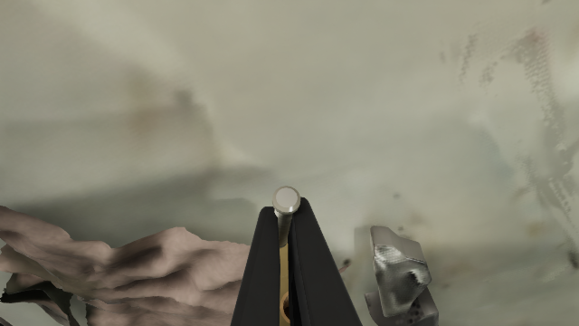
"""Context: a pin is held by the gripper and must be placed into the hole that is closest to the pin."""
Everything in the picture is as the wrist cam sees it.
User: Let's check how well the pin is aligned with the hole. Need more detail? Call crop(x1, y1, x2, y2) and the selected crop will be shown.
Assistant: crop(160, 116, 370, 326)
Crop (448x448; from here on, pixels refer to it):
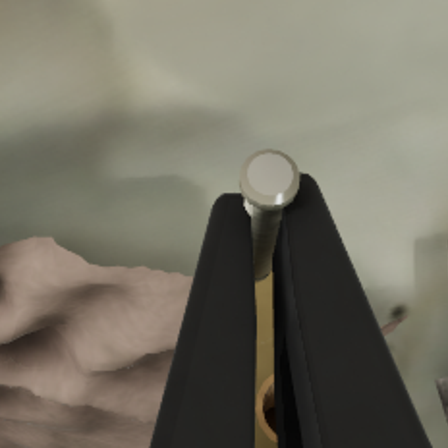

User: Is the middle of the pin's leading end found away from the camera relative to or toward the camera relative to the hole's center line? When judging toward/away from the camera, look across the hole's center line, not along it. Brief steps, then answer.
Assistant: Leading end at (255, 268), hole at (294, 406)
Gap along the axis ≈ 24.3 mm
Pushed straight in, it lands at (245, 332)
Its miss has a component of 58.4 px away from the camera
Scale that way ≈ 7.03 px/mm
Offset = 58.4 / 7.03 = 8.3 mm
Answer: away

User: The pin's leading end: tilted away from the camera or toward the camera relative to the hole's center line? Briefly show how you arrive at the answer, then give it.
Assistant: If it were straight, the pin would be seen about 22° from end-on
It's seen about 17° from end-on
Its tail end leans 22 - 17 = 5° toward the camera, so its leading end points away from the camera
Answer: away

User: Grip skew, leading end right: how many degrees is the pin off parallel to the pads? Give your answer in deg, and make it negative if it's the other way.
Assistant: 0
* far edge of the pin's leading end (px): (259, 253)
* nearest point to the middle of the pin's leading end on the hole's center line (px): (315, 355)
